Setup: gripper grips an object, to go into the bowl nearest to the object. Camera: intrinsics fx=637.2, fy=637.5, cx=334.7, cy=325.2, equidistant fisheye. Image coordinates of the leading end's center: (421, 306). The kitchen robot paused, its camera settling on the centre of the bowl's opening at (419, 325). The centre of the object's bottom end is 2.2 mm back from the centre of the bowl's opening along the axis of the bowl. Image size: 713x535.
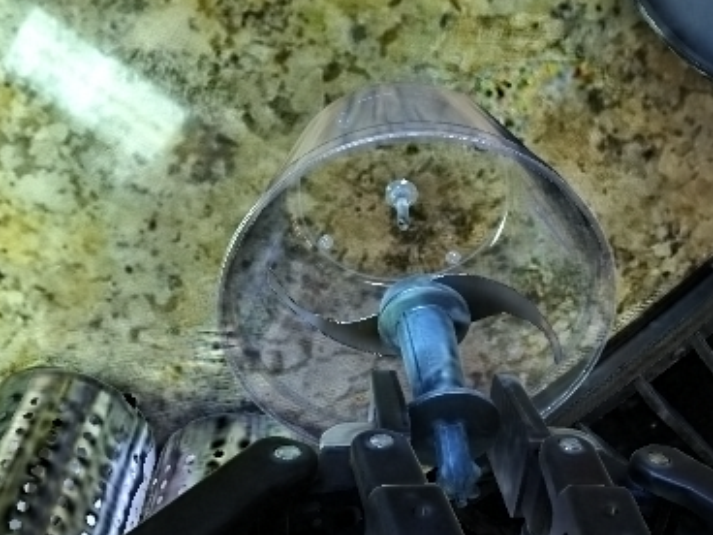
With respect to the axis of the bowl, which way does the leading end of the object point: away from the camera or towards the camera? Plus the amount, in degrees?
0 degrees
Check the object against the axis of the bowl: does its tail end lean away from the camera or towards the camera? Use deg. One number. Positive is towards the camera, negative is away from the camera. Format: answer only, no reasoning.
0
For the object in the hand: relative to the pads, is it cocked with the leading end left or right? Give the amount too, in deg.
1 degree left
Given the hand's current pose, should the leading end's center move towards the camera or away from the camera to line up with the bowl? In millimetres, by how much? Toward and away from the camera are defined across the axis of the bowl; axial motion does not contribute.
9 mm away
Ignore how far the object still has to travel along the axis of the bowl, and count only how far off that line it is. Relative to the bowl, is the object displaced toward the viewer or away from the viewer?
Toward the viewer
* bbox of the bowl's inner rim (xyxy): [224, 139, 607, 455]
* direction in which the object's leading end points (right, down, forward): [0.01, -0.60, 0.80]
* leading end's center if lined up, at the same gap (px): (420, 330)
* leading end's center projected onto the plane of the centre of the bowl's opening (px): (420, 302)
